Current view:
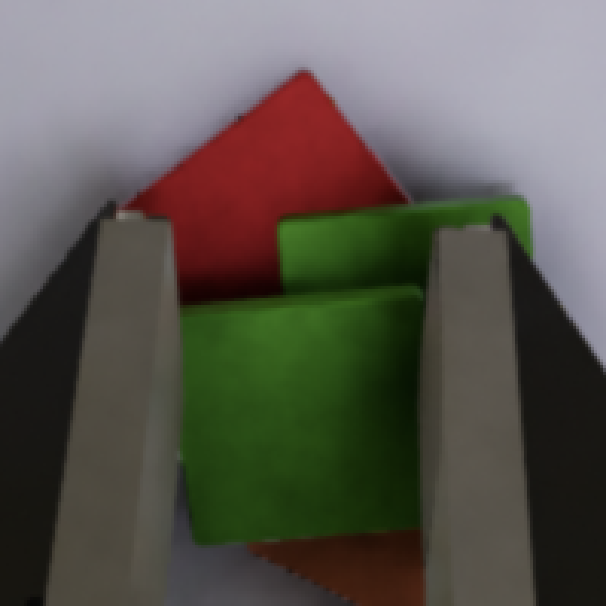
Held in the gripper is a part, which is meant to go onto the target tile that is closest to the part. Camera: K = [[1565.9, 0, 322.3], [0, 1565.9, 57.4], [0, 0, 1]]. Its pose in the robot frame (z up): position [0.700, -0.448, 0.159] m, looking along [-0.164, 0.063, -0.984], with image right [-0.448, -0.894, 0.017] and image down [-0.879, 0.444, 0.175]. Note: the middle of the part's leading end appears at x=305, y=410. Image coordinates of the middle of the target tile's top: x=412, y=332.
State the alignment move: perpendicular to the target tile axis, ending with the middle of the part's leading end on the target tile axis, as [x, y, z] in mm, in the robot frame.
[1.6, -13.0, 0.0]

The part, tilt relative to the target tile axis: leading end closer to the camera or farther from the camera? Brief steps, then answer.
If it were straight, the part would be seen about 23° from end-on
It's seen about 29° from end-on
Its tail end leans 29 - 23 = 6° farther from the camera, so its leading end points closer to the camera
Answer: Closer

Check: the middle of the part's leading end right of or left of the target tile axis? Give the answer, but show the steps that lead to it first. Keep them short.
Leading end at x=305, y=410, target tile at x=412, y=332
Gap along the axis ≈ 2.6 mm
Pushed straight on, it lands at x=305, y=400
Its miss has a component of 113.6 px left
Scale that way ≈ 9.75 px/mm
Offset = 113.6 / 9.75 = 11.7 mm
Answer: Left

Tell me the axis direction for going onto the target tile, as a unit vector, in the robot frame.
[0.00, 0.00, -1.00]

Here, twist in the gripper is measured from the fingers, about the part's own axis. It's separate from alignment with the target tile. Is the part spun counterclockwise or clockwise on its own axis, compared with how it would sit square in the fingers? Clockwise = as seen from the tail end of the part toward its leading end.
Counterclockwise

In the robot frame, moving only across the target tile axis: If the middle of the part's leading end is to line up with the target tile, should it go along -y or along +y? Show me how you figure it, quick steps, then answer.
Move right ≈ 11.6 mm, along [-0.35, -0.94, 0.00]
Move farther from the camera ≈ -6.1 mm, along [-0.94, 0.35, 0.00]
y: 11.6 × -0.94 + -6.1 × 0.35 = -13.0 mm
Answer: -y

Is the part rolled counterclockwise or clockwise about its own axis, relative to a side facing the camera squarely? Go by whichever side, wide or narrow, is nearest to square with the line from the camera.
Counterclockwise

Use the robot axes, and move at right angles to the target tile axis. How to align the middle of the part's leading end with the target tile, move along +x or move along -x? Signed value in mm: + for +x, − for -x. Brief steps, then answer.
Move right ≈ 11.6 mm, along [-0.35, -0.94, 0.00]
Move farther from the camera ≈ -6.1 mm, along [-0.94, 0.35, 0.00]
x: 11.6 × -0.35 + -6.1 × -0.94 = 1.7 mm
Answer: +1.7

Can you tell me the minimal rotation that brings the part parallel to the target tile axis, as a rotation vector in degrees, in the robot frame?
[4, 4, 0]

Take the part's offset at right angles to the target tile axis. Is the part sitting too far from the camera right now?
Yes

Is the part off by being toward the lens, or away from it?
Away from the lens, 6.1 mm.
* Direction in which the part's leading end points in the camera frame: [0.01, -0.27, 0.96]
